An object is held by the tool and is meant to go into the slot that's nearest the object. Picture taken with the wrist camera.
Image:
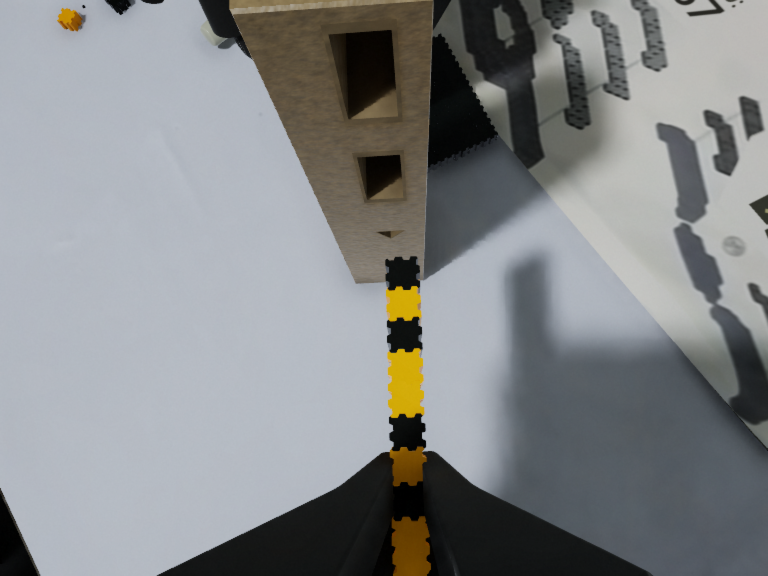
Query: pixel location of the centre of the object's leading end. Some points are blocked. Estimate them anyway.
(401, 269)
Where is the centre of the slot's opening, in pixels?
(382, 179)
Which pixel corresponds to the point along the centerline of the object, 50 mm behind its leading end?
(408, 504)
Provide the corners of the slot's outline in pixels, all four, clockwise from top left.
(356, 157), (400, 154), (403, 197), (366, 199)
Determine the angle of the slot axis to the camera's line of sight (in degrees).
68°
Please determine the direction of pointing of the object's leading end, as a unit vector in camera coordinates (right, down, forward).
[-0.02, -0.98, 0.22]
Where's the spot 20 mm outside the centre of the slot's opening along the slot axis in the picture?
(385, 265)
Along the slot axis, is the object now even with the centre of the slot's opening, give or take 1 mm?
No
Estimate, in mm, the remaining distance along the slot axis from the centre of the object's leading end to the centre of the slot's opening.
20 mm
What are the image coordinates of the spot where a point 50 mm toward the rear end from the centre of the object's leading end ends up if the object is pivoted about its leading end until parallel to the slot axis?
(412, 503)
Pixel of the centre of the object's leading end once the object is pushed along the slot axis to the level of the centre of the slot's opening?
(397, 186)
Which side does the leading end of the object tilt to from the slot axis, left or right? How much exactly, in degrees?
Right, 1°
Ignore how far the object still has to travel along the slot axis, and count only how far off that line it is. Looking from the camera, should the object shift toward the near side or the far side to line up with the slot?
Near side
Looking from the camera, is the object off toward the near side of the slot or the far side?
Far side
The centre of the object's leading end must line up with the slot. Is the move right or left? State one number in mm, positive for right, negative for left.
-4
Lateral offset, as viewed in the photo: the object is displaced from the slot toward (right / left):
Right
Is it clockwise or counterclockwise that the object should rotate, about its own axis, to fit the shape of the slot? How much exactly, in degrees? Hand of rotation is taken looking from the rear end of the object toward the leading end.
Counterclockwise, 1°
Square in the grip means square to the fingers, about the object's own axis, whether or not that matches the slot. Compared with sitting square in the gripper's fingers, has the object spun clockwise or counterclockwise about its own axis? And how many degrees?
Clockwise, 1°
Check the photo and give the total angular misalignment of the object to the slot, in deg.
1°
